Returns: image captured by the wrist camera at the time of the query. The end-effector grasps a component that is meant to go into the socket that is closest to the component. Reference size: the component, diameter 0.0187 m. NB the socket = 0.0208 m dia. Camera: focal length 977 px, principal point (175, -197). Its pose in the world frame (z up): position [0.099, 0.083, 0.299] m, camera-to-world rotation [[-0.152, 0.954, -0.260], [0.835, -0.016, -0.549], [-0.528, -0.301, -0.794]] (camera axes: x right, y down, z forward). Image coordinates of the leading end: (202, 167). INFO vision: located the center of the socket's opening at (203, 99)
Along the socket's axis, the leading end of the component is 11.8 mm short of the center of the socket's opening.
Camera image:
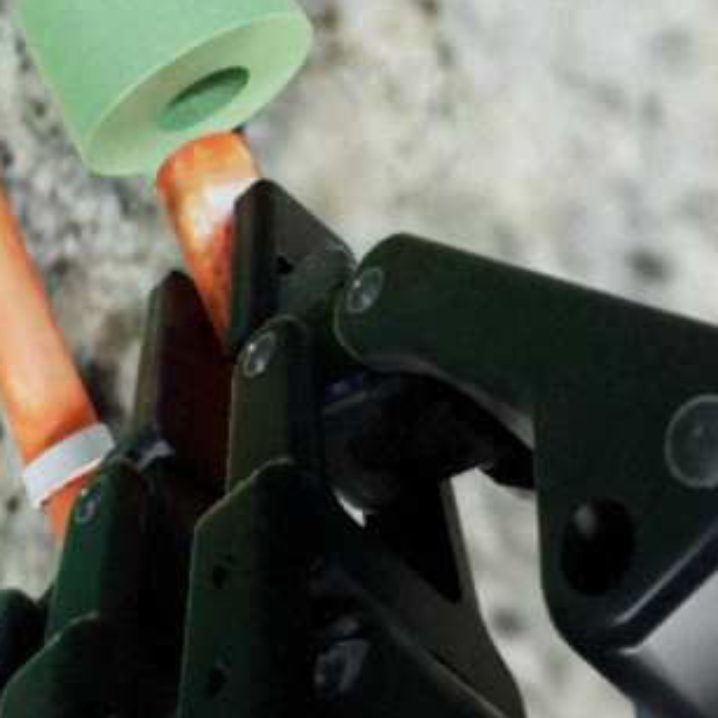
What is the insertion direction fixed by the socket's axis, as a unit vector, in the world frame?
[-0.72, -0.70, 0.00]
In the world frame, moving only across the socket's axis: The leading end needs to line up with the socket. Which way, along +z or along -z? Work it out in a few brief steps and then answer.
Move right ≈ 6.4 mm, along [-0.63, 0.65, -0.42]
Move to the far side ≈ 3.4 mm, along [0.29, -0.30, -0.91]
z: 6.4 × -0.42 + 3.4 × -0.91 = -5.8 mm
Answer: -z
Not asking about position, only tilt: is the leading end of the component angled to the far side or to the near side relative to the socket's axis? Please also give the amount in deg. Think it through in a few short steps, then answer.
If it were straight, the component would be seen about 73° from end-on
It's seen about 60° from end-on
Its back end leans 73 - 60 = 13° to the near side, so its leading end points to the far side
Answer: Far side, 13°
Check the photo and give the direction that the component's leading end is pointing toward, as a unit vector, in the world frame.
[-0.66, -0.71, -0.24]
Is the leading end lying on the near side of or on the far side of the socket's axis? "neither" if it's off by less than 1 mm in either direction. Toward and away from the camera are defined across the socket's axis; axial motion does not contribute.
Near side
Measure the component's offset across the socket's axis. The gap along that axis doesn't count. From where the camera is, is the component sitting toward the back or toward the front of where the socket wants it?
front
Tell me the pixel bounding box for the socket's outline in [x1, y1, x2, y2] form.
[155, 66, 249, 132]
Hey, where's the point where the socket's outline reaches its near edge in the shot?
(194, 82)
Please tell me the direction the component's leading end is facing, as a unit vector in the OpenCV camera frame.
[-0.37, -0.55, 0.75]
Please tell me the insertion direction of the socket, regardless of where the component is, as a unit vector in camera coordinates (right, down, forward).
[-0.47, -0.67, 0.57]
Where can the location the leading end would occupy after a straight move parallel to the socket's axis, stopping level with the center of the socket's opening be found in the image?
(171, 112)
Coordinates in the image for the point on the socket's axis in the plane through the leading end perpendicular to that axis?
(234, 153)
